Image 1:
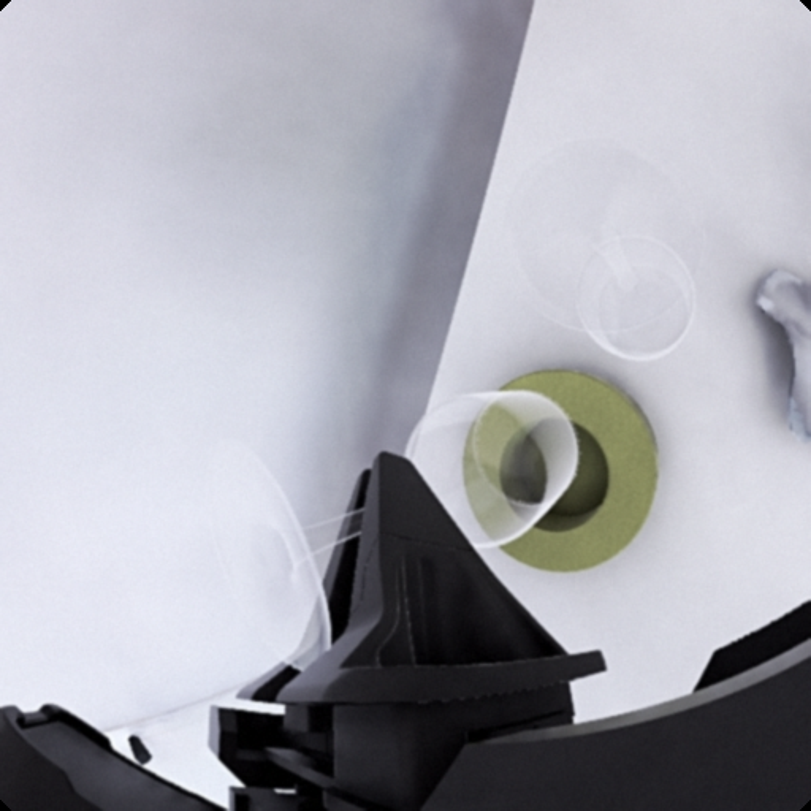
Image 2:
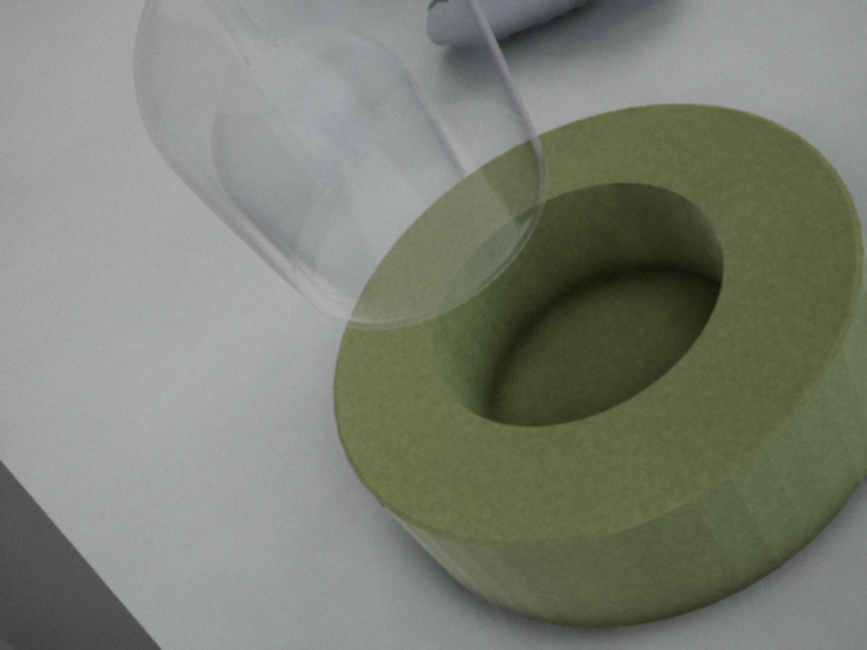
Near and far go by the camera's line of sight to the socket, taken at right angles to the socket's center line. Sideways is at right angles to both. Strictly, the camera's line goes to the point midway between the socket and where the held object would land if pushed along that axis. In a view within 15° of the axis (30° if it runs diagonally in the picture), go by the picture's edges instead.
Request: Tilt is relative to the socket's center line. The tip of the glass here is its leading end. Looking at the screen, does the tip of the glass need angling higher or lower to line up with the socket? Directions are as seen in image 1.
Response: Lower
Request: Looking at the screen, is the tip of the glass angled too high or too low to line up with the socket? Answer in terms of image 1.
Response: Too high
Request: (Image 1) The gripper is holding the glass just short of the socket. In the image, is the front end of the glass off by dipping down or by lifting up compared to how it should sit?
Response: up
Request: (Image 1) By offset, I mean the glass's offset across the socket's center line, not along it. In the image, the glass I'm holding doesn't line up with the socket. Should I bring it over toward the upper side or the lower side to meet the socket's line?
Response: lower
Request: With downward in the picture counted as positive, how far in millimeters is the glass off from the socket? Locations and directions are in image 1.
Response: -18 mm
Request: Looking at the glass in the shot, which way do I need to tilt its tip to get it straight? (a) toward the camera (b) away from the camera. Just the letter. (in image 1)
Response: b
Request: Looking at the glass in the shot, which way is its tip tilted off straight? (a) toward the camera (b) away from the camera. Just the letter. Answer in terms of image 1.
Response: a
